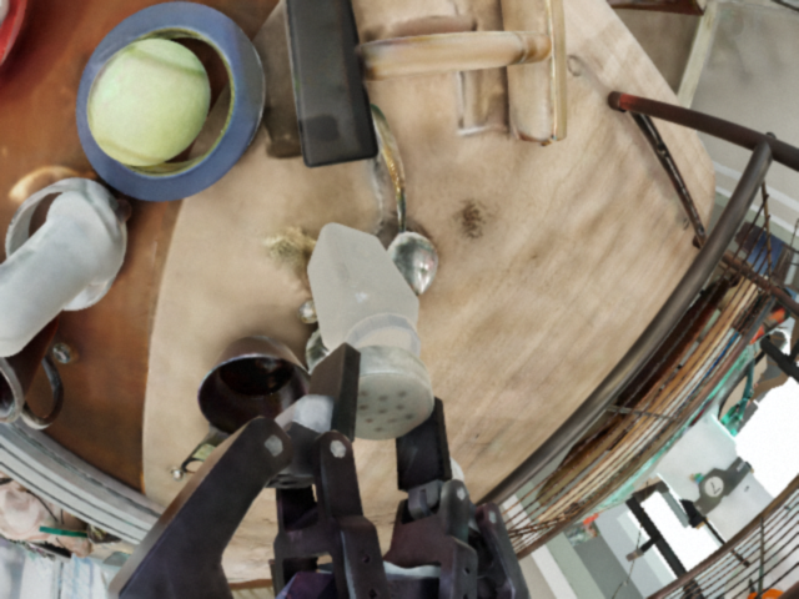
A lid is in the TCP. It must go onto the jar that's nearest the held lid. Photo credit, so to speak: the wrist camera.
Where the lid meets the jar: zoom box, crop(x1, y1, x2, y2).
crop(250, 250, 470, 470)
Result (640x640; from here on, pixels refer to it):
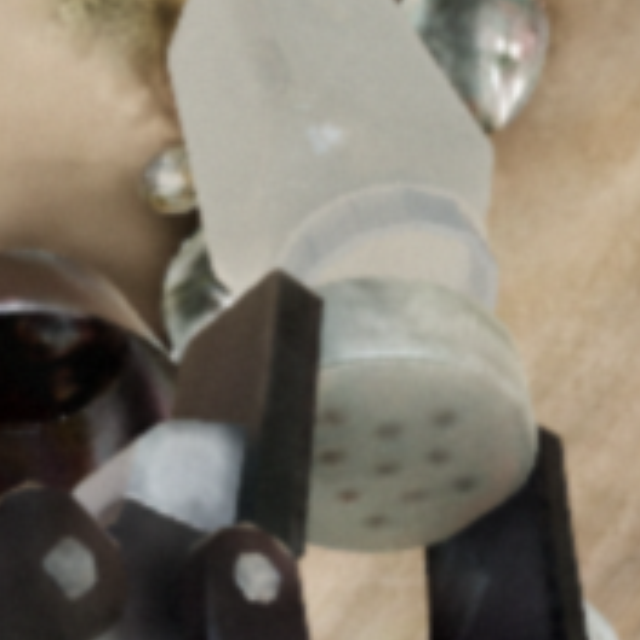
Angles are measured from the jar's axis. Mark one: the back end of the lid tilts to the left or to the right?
left
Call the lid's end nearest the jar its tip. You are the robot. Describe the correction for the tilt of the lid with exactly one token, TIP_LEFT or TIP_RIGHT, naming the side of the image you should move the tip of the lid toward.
TIP_LEFT
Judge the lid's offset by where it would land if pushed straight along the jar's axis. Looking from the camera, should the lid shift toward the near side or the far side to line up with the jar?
Far side
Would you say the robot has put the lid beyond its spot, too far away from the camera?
No
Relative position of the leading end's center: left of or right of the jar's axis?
left
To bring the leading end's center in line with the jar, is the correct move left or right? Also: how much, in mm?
7.0 mm right
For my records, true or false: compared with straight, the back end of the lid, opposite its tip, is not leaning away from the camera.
True
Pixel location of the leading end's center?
(374, 381)
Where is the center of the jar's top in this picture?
(395, 309)
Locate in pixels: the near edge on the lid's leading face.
(330, 275)
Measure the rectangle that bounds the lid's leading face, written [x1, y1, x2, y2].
[226, 271, 520, 471]
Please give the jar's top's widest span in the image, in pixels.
220
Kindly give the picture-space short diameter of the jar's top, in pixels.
154
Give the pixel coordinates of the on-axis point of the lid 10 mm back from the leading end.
(379, 434)
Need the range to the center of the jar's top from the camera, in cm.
17.1 cm
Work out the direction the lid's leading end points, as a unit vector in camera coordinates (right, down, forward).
[-0.10, -0.55, 0.83]
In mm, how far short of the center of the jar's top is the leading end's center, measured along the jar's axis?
20.8 mm
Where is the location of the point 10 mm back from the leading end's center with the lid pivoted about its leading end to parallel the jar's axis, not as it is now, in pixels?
(395, 433)
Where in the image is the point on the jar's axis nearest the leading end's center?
(436, 401)
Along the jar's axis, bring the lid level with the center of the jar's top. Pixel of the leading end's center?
(338, 286)
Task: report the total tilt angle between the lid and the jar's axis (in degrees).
12
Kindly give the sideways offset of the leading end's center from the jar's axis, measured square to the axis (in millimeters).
11.6
